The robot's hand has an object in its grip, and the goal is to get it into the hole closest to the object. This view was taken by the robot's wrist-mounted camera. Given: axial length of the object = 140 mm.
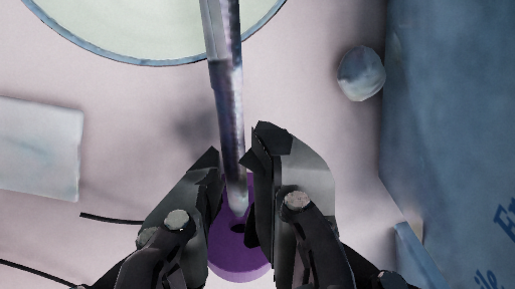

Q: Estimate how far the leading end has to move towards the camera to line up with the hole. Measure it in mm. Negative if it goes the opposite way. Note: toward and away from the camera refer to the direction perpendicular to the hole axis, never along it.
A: 0.6
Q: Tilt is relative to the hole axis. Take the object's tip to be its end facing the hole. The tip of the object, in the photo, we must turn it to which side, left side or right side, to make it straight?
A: left
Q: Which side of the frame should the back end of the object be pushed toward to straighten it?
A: Right
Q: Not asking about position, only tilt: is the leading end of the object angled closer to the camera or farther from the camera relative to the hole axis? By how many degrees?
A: closer, 13°
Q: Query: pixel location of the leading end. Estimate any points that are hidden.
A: (239, 214)
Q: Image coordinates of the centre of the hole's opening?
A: (240, 224)
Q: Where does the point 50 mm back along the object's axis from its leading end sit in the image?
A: (233, 152)
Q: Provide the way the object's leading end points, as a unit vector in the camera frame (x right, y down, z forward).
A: [0.02, 0.73, 0.68]
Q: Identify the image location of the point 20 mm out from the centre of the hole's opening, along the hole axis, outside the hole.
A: (240, 212)
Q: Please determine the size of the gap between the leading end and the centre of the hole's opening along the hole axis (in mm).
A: 14.8 mm
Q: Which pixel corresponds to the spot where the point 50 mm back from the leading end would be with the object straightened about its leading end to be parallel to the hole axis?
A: (239, 173)
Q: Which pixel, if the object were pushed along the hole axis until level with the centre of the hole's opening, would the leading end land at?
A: (239, 223)
